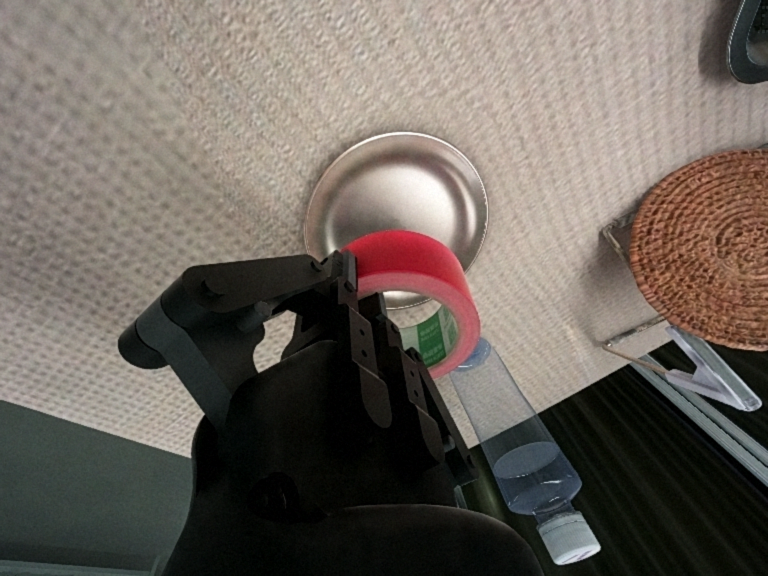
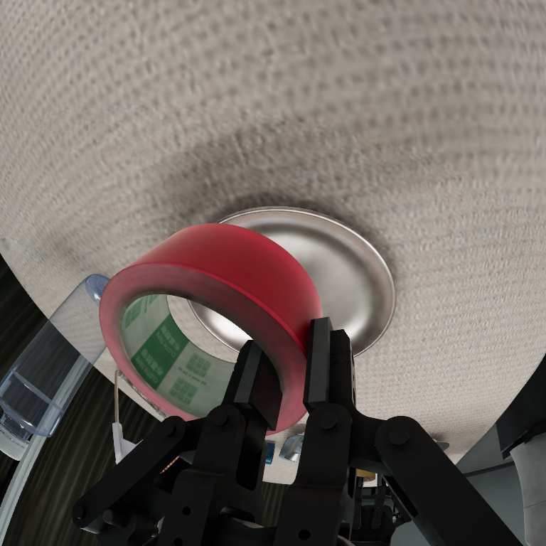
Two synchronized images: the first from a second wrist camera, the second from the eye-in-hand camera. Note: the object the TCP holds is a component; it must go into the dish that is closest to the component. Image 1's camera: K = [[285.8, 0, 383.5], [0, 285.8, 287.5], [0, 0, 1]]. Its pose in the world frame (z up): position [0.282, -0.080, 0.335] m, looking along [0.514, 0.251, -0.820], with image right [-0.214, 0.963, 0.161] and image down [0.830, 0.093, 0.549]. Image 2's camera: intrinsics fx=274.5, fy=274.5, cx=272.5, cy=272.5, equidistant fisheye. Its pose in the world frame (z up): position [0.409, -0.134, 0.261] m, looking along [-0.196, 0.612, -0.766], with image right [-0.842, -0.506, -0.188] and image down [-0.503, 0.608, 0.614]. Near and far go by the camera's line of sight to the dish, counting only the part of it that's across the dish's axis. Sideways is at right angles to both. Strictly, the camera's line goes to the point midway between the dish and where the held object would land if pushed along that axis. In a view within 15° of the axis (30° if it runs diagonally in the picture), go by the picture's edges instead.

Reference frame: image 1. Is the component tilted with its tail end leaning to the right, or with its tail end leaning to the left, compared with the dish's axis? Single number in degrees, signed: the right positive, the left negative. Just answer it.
-11
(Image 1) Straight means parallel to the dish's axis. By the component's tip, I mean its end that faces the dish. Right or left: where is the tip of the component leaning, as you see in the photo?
right
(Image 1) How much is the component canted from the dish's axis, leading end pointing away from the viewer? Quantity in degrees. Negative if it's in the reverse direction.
-1
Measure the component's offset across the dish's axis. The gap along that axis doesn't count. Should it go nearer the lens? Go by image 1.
Yes
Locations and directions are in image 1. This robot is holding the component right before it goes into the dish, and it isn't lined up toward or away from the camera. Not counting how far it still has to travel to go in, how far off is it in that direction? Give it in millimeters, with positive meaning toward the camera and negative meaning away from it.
-26.8 mm
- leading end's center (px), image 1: (395, 293)
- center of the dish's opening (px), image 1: (399, 236)
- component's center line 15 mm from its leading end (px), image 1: (395, 307)
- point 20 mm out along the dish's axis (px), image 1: (405, 248)
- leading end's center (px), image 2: (226, 314)
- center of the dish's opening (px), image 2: (284, 309)
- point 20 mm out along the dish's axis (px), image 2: (279, 333)
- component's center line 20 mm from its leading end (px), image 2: (212, 337)
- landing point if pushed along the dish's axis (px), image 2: (240, 282)
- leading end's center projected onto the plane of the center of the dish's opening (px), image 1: (388, 274)
